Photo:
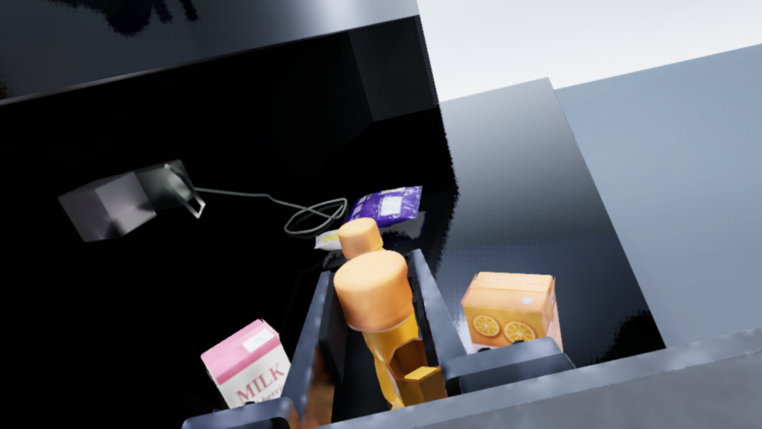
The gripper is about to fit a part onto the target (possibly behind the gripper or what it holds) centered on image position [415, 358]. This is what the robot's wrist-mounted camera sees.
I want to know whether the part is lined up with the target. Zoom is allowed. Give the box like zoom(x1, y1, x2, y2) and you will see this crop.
zoom(270, 259, 440, 429)
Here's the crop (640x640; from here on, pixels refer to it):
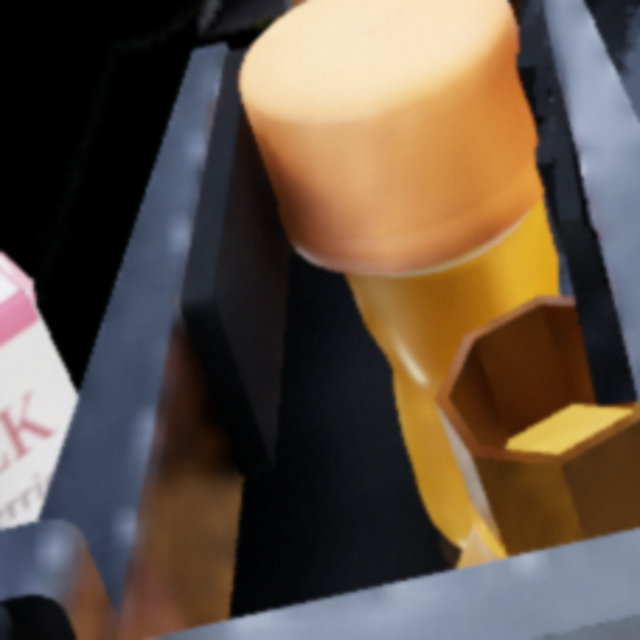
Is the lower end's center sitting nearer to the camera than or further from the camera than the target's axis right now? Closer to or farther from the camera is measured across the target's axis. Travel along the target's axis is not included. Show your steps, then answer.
Lower end at [419, 181], target at [547, 372]
Gap along the axis ≈ 21.3 mm
Pushed straight on, it lands at [469, 330]
Its miss has a component of 65.2 px further from the camera
Scale that way ≈ 6.1 px/mm
Offset = 65.2 / 6.1 = 10.7 mm
Answer: further
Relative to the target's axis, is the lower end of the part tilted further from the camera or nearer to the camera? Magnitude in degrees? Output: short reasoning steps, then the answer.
If it were straight, the part would be seen about 56° from end-on
It's seen about 57° from end-on
Its rear end leans 57 - 56 = 1° further from the camera, so its lower end points nearer to the camera
Answer: 1° nearer
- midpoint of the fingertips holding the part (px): [400, 85]
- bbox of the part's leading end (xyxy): [284, 100, 557, 275]
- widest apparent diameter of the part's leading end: 283 px
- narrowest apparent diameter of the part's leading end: 155 px
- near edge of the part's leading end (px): [443, 263]
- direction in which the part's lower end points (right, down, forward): [0.27, 0.90, 0.35]
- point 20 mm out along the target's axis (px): [501, 226]
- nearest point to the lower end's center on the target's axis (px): [498, 216]
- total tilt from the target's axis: 1°
